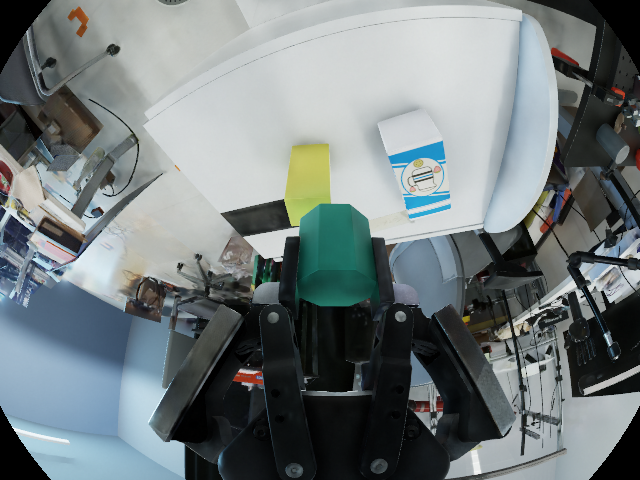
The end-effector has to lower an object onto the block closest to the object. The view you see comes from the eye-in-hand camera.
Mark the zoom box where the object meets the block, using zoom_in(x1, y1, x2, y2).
zoom_in(220, 120, 440, 340)
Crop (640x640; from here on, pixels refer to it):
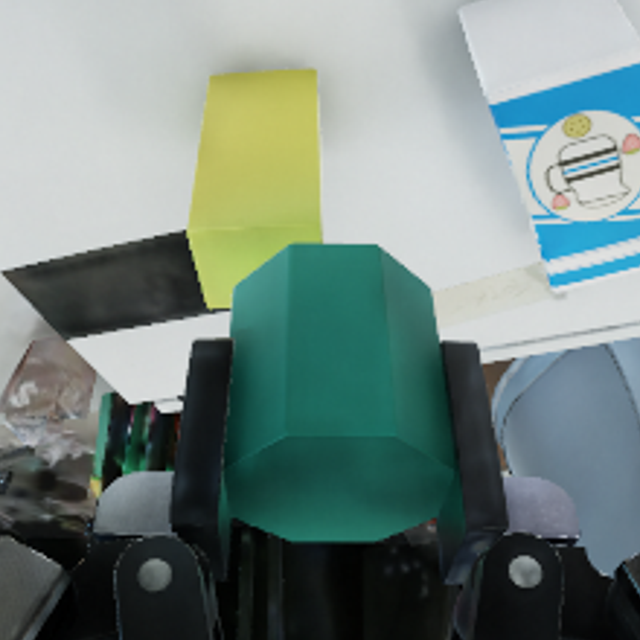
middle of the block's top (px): (259, 270)
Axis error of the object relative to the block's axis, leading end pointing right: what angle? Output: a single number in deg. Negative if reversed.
0
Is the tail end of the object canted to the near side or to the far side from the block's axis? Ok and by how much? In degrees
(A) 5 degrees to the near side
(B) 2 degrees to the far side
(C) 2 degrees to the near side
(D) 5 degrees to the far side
A
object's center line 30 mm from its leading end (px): (336, 447)
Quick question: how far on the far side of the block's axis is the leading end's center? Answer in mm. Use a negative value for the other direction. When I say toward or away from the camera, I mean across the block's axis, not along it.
-16.3
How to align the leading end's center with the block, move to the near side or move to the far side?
far side
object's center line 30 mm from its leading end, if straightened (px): (336, 455)
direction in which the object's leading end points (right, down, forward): [0.01, -0.78, 0.62]
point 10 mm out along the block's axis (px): (258, 305)
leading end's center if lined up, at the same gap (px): (256, 358)
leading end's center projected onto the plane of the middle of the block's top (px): (329, 223)
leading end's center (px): (332, 313)
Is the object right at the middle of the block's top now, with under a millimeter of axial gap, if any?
no
